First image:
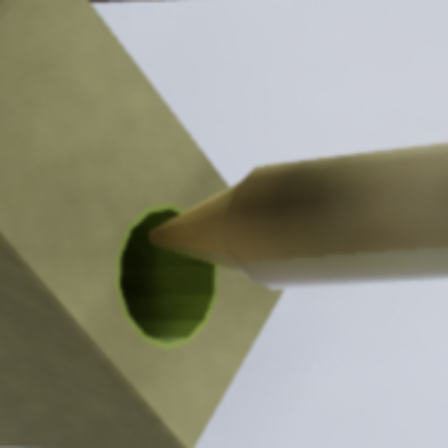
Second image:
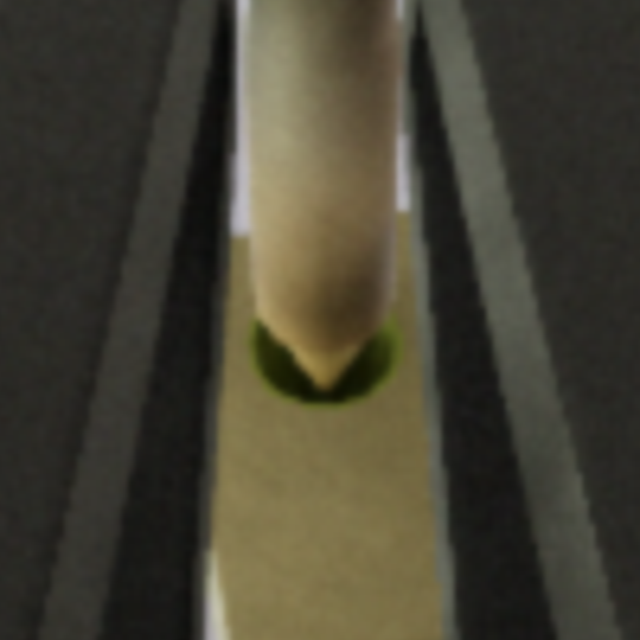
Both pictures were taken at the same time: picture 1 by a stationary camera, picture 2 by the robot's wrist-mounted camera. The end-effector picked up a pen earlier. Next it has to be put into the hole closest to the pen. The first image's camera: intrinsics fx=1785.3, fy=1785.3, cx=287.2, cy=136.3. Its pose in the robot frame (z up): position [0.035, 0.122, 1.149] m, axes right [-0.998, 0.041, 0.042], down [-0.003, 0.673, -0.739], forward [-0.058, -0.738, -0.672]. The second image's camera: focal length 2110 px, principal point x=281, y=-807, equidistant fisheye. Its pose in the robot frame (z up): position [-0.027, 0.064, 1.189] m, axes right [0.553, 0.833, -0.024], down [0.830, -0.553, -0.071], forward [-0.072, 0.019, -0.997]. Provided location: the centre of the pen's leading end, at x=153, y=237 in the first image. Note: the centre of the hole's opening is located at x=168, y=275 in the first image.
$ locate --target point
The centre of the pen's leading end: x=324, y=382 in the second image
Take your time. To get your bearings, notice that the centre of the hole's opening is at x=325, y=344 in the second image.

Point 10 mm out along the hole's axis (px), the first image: x=258, y=271
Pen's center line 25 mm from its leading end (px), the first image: x=393, y=215
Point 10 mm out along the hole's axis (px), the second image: x=324, y=276
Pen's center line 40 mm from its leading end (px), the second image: x=321, y=75
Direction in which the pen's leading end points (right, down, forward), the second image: [0.02, 0.87, 0.49]
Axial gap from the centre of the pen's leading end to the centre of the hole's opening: 0.7 mm
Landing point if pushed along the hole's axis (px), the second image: x=324, y=387
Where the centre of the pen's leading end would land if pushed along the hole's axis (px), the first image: x=147, y=237
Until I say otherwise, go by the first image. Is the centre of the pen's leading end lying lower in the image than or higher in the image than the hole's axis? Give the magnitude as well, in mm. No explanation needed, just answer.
Higher, 3.2 mm
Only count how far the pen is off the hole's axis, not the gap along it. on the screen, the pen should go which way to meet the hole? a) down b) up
a
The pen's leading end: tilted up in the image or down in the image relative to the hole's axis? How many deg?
Down, 1 degree
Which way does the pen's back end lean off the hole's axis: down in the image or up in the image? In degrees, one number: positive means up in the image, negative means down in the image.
1
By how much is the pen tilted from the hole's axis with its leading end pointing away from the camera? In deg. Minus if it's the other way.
1
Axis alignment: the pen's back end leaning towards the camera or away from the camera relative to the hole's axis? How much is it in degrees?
Towards, 1 degree
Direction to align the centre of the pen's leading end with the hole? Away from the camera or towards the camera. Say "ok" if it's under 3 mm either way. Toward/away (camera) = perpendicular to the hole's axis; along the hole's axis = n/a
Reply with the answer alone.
ok
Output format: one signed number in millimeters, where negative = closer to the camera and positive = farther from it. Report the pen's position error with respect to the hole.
-2.2
